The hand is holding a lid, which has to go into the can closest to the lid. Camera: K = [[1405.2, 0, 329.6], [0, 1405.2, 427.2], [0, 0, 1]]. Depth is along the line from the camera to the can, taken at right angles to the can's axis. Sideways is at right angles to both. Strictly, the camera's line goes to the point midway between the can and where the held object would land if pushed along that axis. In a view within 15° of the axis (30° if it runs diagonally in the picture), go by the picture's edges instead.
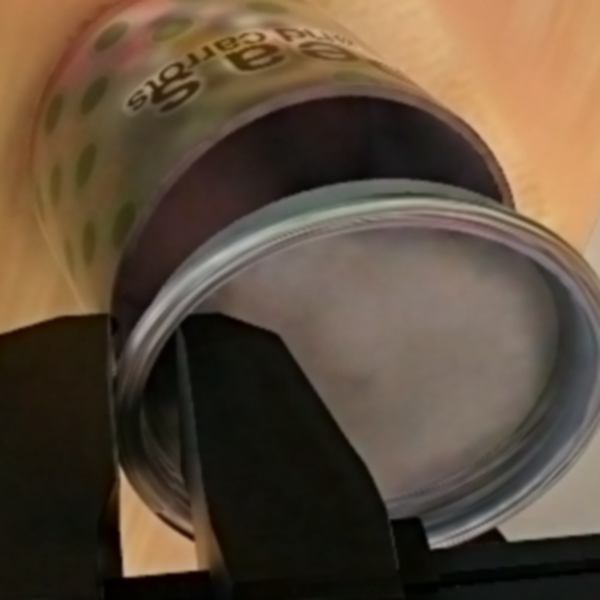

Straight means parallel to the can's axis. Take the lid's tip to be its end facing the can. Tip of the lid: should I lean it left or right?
Left.
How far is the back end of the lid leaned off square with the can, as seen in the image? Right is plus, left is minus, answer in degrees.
-17°
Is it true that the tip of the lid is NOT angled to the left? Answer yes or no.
yes
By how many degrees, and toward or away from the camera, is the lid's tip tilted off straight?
4 degrees, toward the camera.
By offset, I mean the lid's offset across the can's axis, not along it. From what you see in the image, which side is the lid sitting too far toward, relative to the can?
The left
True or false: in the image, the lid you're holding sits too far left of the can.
True
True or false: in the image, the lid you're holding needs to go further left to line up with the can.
False
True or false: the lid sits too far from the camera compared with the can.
False
